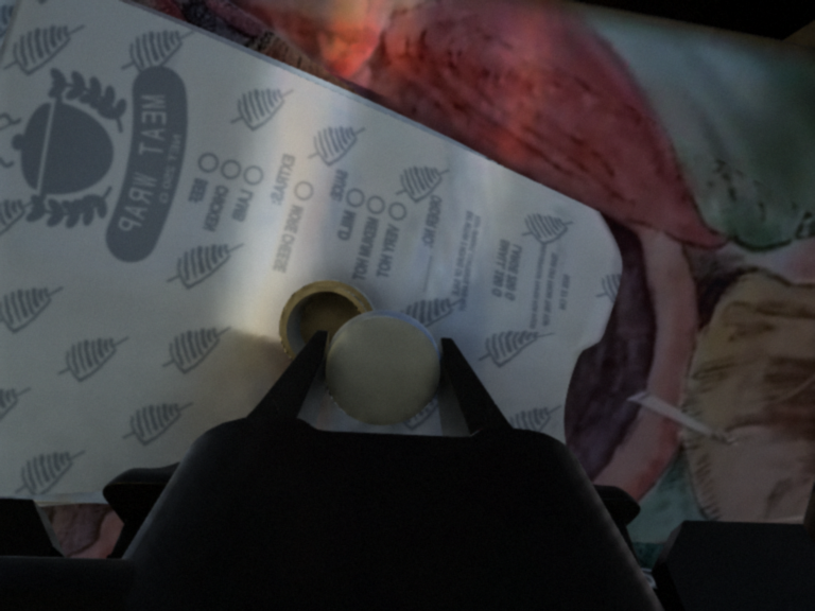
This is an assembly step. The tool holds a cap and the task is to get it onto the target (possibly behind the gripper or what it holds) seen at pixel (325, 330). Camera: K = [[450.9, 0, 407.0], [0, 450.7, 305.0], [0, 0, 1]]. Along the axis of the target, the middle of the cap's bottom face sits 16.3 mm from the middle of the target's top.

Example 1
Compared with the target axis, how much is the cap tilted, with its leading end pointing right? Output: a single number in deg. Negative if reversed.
-1.0
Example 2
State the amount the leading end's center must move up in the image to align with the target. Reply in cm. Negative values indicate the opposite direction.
1.05
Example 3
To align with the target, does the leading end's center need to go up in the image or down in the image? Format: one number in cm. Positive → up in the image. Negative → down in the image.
1.05
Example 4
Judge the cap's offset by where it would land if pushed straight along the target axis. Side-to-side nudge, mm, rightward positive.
-22.1 mm
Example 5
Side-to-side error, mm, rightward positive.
22.1 mm
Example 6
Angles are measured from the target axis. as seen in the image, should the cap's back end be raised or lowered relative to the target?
it should be raised.
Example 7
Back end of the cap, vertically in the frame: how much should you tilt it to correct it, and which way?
11.0°, up
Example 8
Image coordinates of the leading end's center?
[383, 364]
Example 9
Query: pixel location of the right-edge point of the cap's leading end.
[439, 363]
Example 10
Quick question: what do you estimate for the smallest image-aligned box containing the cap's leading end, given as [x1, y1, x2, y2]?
[326, 309, 439, 415]
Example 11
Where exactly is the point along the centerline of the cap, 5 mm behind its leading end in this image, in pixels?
[383, 369]
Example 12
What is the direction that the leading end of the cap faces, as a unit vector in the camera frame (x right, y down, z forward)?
[-0.06, -0.23, 0.97]
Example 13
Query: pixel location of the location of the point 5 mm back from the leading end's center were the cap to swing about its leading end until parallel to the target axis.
[382, 366]
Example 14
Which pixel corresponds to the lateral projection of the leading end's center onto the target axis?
[318, 334]
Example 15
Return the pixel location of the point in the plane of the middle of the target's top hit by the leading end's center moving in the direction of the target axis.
[383, 357]
